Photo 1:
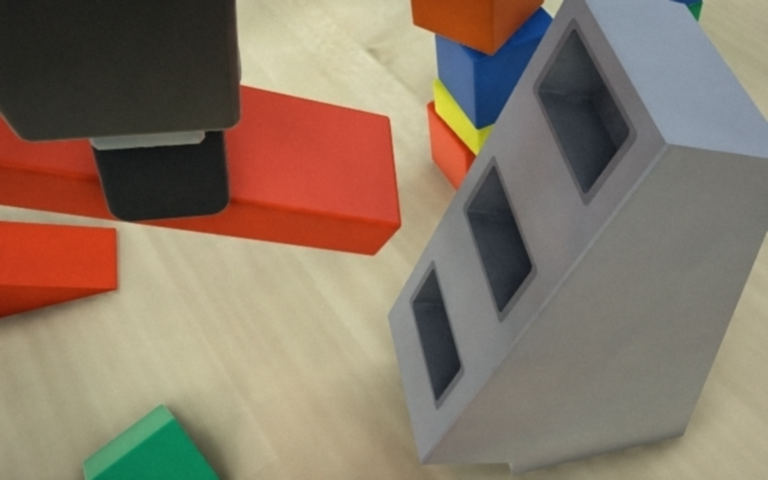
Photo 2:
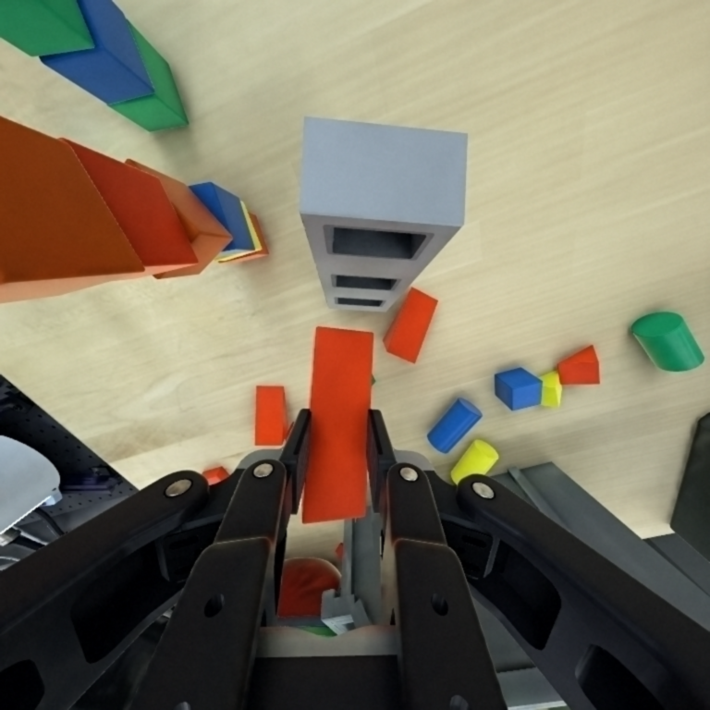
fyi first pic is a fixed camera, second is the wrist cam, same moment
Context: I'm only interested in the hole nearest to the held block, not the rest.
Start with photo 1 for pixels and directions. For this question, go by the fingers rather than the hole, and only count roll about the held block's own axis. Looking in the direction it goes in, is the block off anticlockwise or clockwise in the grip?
clockwise

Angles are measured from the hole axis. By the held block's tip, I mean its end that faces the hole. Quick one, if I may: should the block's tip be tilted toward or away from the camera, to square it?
Toward

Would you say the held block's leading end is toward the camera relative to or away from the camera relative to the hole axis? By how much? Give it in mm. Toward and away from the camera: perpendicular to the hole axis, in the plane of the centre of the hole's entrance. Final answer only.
Away, 5 mm

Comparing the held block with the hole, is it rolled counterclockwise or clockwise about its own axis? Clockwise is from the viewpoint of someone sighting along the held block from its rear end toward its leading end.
Clockwise

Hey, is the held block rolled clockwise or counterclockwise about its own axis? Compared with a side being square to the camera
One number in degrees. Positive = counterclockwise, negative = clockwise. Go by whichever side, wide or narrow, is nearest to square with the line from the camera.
35
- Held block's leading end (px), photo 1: [383, 186]
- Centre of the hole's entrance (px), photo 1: [496, 237]
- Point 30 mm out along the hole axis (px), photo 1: [375, 226]
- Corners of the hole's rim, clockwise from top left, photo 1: [494, 163], [533, 268], [499, 314], [466, 211]
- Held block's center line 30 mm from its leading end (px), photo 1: [254, 163]
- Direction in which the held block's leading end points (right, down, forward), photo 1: [0.90, 0.13, 0.41]
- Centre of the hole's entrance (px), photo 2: [364, 283]
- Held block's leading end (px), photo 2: [343, 331]
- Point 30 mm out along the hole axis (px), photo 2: [362, 338]
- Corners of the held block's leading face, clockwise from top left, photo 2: [316, 325], [374, 332], [365, 336], [313, 331]
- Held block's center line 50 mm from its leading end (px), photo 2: [337, 429]
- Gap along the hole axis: 27 mm
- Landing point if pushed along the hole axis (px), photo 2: [345, 280]
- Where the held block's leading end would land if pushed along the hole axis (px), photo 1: [489, 197]
